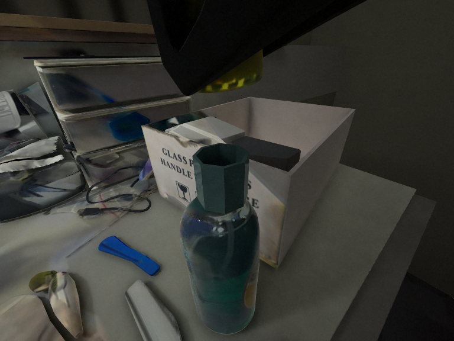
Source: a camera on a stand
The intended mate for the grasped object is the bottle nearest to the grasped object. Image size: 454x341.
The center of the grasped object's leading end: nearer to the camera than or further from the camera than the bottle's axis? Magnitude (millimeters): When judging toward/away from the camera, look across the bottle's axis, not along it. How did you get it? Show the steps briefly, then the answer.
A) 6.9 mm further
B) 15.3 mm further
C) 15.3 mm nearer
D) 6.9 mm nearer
Lower end at [224, 82], bottle at [221, 154]
Gap along the axis ≈ 26.3 mm
Pushed straight on, it lands at [225, 147]
Its miss has a component of 6.8 px further from the camera
Scale that way ≈ 0.98 px/mm
Offset = 6.8 / 0.98 = 6.9 mm
Answer: A
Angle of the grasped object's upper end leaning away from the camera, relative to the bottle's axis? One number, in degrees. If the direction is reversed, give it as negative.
-5
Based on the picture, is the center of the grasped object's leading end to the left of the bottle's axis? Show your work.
Lower end at [224, 82], bottle at [221, 154]
Gap along the axis ≈ 26.3 mm
Pushed straight on, it lands at [225, 147]
Its miss has a component of 4.5 px to the right
Scale that way ≈ 2.32 px/mm
Offset = 4.5 / 2.32 = 1.9 mm
Answer: no
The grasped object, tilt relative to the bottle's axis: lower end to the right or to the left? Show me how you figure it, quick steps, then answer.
Lower end at [224, 82]
10 mm back along its center line: [220, 51]
If it were straight, that would be at [223, 51]
The difference has a component of 3.3 px to the left
At about 2.87 px/mm, that's 3.3 / 2.87 = 1.1 mm
Its upper end leans asin(1.1 / 10) = 6° that way, so its lower end points to the right
Answer: right
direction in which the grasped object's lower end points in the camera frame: [0.13, 0.81, 0.58]
